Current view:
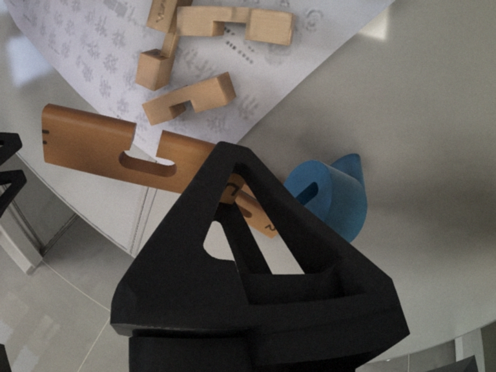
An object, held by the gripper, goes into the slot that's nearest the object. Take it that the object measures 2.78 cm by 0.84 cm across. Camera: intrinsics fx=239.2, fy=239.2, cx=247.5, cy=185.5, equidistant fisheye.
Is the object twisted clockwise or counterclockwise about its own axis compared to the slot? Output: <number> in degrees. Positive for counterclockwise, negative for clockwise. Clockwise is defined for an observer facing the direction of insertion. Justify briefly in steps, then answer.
Across its leading end, its midline runs from (230, 200) to (254, 157)
Matched to the slot, that would run from (229, 196) to (255, 161)
So it's rolled about 11° counterclockwise
=> 11
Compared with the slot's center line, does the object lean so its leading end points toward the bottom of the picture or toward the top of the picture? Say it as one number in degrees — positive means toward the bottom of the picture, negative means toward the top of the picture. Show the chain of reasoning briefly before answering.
Leading end at (241, 180)
50 mm back along its center line: (133, 154)
If it were straight, that would be at (135, 146)
The difference has a component of 8.1 px toward the bottom of the picture
At about 2.41 px/mm, that's 8.1 / 2.41 = 3.4 mm
Its tail end leans asin(3.4 / 50) = 4° that way, so its leading end points toward the top of the picture
=> -4
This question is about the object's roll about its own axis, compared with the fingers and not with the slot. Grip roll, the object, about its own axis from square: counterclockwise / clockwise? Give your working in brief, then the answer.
Across its leading end, its midline runs from (230, 200) to (254, 157)
Square in the fingers, that would run from (229, 198) to (254, 159)
So it's rolled about 7° counterclockwise
=> counterclockwise
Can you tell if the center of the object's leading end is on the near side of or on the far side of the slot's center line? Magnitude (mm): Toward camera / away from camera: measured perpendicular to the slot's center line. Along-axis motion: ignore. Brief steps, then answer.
Leading end at (241, 180), slot at (301, 200)
Gap along the axis ≈ 40.2 mm
Pushed straight in, it lands at (306, 201)
Its miss has a component of 5.3 px to the near side
Scale that way ≈ 1.11 px/mm
Offset = 5.3 / 1.11 = 4.8 mm
=> near side, 4.8 mm
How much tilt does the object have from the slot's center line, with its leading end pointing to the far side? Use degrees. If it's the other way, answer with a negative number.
-1
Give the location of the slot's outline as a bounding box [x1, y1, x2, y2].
[285, 181, 318, 217]
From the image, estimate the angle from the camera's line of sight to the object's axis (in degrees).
68°
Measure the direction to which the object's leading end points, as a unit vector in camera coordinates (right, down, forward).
[0.89, 0.21, 0.40]
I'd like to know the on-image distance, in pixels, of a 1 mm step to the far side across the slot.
1.1
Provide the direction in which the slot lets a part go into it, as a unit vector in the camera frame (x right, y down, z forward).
[0.87, 0.27, 0.41]
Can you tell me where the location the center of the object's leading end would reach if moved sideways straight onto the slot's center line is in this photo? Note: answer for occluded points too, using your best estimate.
(237, 179)
